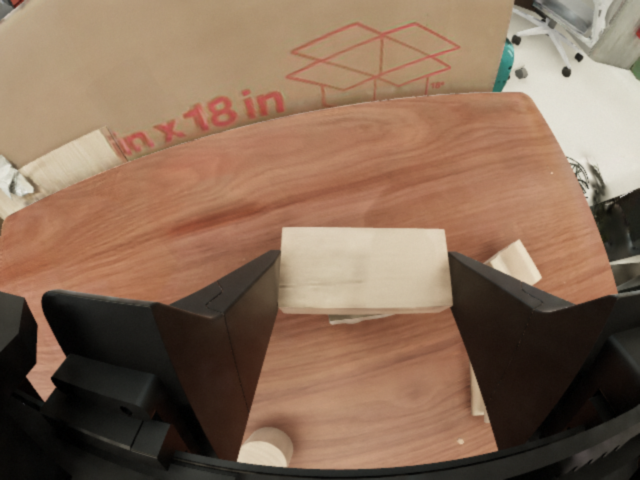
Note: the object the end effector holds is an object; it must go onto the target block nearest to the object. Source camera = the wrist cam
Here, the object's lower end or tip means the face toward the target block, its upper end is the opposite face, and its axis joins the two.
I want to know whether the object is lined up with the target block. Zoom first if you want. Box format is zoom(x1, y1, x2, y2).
zoom(260, 150, 480, 370)
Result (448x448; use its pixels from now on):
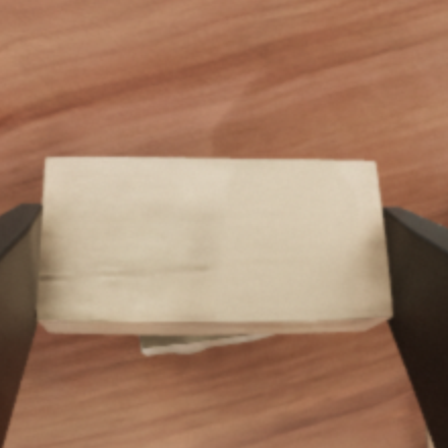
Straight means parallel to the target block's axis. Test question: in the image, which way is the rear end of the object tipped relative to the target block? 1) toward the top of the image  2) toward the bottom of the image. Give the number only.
1
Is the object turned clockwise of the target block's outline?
Yes.
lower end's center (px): (210, 259)
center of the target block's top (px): (209, 264)
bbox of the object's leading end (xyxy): [47, 186, 366, 333]
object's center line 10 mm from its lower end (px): (216, 244)
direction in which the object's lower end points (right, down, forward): [0.03, 0.37, 0.93]
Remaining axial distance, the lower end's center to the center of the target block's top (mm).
Unclear when looking along the axis: roughly 0 to 8 mm. A side view would help.
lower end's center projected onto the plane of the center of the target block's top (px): (209, 260)
